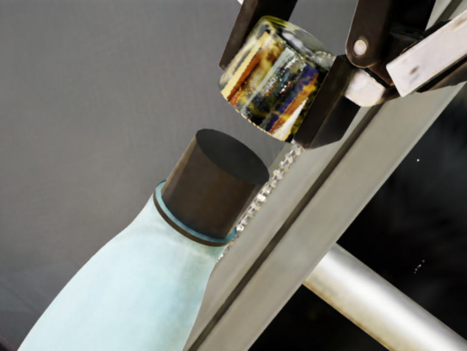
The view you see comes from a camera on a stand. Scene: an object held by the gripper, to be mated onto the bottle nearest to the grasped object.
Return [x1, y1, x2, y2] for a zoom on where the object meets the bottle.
[120, 0, 370, 250]
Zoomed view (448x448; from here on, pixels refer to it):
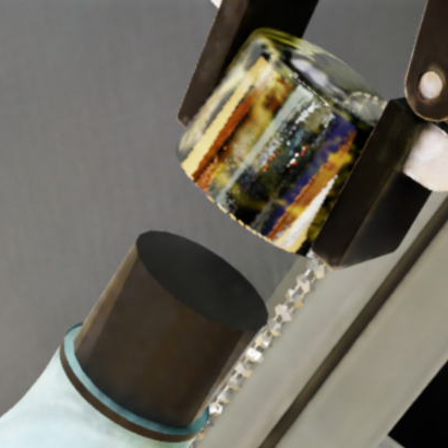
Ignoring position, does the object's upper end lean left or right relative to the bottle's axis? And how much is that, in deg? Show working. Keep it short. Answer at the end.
Lower end at (251, 198)
30 mm back along its center line: (338, 81)
If it were straight, that would be at (331, 77)
The difference has a component of 8.5 px right
At about 5.05 px/mm, that's 8.5 / 5.05 = 1.7 mm
Its upper end leans asin(1.7 / 30) = 3° that way, so its lower end points left
Answer: 3 degrees right
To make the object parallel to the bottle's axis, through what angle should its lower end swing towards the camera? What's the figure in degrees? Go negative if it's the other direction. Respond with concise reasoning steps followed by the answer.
Lower end at (251, 198)
30 mm back along its center line: (338, 81)
If it were straight, that would be at (331, 77)
The difference has a component of 0.7 px farther from the camera
At about 0.95 px/mm, that's 0.7 / 0.95 = 0.7 mm
Its upper end leans asin(0.7 / 30) = 1° that way, so its lower end points closer to the camera
Answer: -1
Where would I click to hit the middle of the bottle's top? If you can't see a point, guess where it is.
(203, 278)
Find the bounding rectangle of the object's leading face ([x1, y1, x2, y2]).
[174, 139, 326, 260]
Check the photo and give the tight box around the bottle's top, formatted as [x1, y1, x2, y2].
[135, 230, 269, 330]
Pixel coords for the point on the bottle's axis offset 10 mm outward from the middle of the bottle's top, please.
(227, 242)
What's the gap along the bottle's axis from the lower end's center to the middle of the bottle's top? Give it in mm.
20.9 mm
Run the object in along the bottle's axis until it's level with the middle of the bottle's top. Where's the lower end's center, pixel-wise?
(200, 275)
